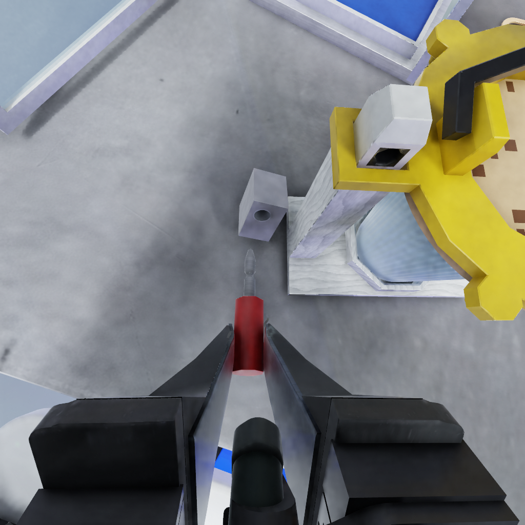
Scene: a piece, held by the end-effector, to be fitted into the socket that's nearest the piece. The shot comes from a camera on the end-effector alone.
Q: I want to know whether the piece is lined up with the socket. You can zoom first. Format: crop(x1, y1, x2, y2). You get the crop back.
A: crop(190, 200, 300, 310)
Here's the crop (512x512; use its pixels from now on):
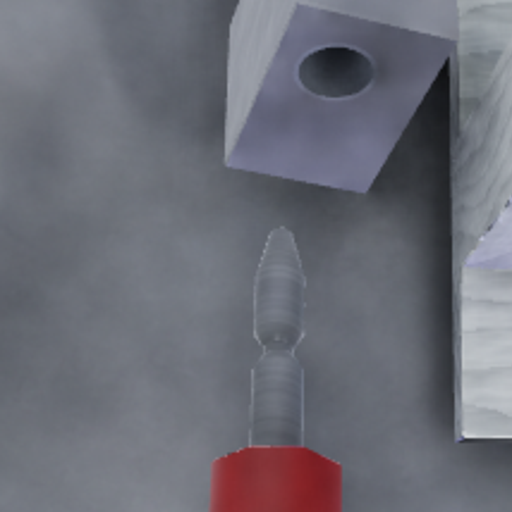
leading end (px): [281, 232]
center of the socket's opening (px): [335, 72]
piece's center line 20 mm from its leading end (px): [278, 374]
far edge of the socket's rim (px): [335, 97]
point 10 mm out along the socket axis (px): [336, 129]
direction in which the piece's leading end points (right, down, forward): [0.00, -0.85, 0.53]
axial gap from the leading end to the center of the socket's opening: 2.75 cm
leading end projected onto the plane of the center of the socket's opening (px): [282, 66]
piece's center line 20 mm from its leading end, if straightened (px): [279, 374]
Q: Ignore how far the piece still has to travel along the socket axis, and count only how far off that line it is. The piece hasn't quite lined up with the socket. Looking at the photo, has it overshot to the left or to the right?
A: It has overshot to the left.
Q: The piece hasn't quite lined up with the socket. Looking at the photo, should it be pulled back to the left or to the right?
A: It should be pulled back to the right.
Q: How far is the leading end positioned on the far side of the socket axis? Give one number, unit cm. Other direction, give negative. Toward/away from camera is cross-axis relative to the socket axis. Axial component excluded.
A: -0.13
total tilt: 0.7°
